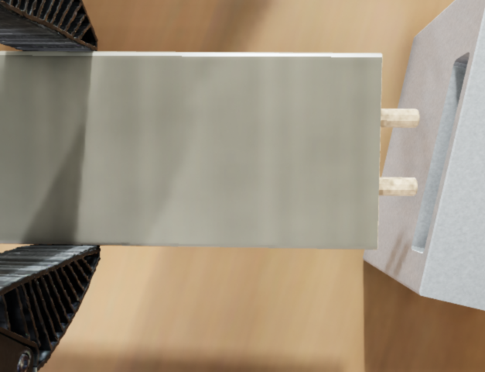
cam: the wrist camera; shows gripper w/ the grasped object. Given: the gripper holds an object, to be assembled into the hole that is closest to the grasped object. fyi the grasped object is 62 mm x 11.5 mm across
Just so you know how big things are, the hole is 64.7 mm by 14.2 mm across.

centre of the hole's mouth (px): (439, 153)
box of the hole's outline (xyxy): [410, 50, 470, 254]
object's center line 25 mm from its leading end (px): (339, 151)
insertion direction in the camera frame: [0.97, 0.23, 0.00]
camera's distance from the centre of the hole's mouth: 19.9 cm
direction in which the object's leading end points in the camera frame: [1.00, 0.01, -0.03]
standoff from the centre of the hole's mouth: 7 mm
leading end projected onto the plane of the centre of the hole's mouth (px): (438, 157)
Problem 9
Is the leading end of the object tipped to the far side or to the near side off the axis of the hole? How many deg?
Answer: 0°
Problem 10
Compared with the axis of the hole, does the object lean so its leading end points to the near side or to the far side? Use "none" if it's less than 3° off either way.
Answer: none
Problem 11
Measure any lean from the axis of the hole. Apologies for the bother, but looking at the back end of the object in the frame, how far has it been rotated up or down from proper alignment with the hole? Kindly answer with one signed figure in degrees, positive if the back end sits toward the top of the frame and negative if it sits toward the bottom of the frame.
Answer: -13°
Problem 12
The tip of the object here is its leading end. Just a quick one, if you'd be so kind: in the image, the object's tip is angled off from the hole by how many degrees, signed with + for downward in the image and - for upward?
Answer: -13°
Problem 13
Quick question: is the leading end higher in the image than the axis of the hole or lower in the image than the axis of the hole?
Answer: lower
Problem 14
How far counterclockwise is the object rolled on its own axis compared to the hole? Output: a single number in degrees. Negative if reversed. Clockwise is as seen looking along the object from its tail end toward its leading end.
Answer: -4
